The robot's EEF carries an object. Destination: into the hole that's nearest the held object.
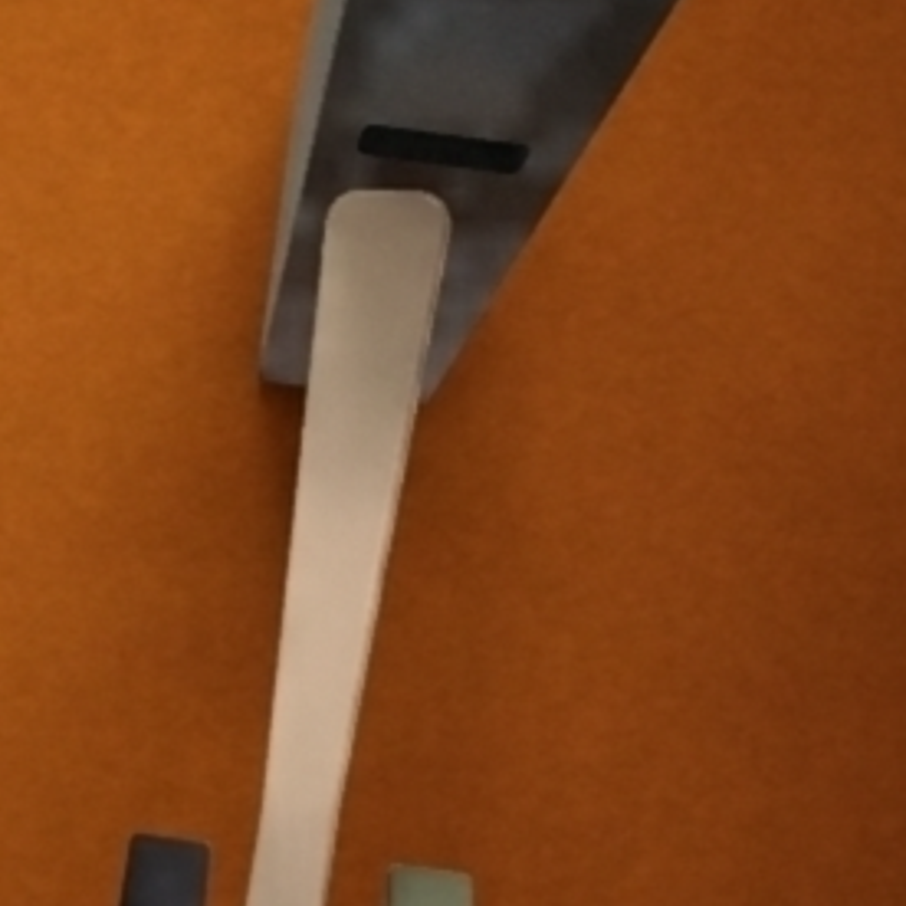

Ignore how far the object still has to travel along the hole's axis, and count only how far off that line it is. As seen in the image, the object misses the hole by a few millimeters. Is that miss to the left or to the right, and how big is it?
To the left, 4.1 mm

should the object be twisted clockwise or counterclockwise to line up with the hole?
clockwise

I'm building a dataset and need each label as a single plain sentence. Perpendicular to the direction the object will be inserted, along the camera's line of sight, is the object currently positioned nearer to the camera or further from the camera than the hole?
It is positioned nearer to the camera.
